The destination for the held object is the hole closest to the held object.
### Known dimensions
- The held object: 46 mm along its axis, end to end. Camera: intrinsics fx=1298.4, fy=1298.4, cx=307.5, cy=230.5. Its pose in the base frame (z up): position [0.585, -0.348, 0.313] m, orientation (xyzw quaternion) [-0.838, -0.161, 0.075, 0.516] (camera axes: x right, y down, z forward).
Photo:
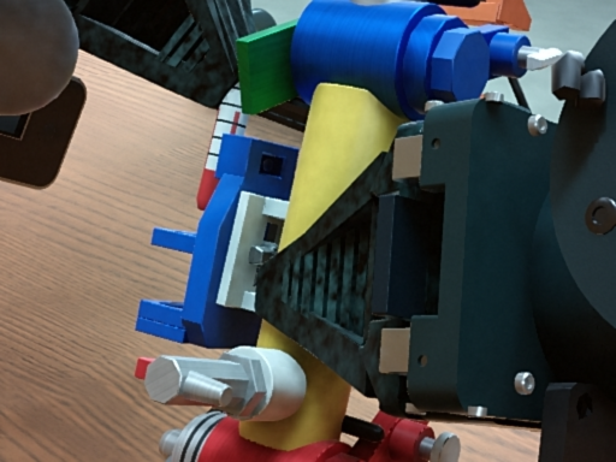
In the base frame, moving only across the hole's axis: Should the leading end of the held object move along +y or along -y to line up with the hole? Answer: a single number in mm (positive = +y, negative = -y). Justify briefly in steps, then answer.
Move right ≈ -3.8 mm, along [0.93, 0.33, -0.17]
Move to the far side ≈ -3.7 mm, along [-0.37, 0.82, -0.43]
y: -3.8 × 0.33 + -3.7 × 0.82 = -4.3 mm
Final answer: -4.3
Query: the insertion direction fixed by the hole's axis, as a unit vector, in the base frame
[0.00, -0.46, -0.89]
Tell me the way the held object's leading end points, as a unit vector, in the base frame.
[-0.03, -0.50, -0.86]
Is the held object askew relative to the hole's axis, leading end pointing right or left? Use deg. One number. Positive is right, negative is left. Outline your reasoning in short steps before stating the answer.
Leading end at [208, 212]
30 mm back along its center line: [233, 111]
If it were straight, that would be at [228, 110]
The difference has a component of 5.0 px right
At about 3.46 px/mm, that's 5.0 / 3.46 = 1.4 mm
Its rear end leans asin(1.4 / 30) = 3° that way, so its leading end points left
Final answer: -3
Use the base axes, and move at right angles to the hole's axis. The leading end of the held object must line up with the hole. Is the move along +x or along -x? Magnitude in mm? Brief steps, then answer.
Move right ≈ -3.8 mm, along [0.93, 0.33, -0.17]
Move to the far side ≈ -3.7 mm, along [-0.37, 0.82, -0.43]
x: -3.8 × 0.93 + -3.7 × -0.37 = -2.2 mm
Final answer: 2.2 mm -x
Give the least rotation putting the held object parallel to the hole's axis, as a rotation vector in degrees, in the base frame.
[3, -2, 1]
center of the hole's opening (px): [190, 234]
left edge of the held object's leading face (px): [195, 208]
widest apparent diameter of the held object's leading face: 27 px
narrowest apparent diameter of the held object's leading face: 1 px
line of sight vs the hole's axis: 88°
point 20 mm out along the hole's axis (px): [204, 165]
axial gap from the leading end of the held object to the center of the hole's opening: 7.2 mm
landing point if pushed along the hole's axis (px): [203, 236]
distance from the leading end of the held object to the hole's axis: 5.3 mm
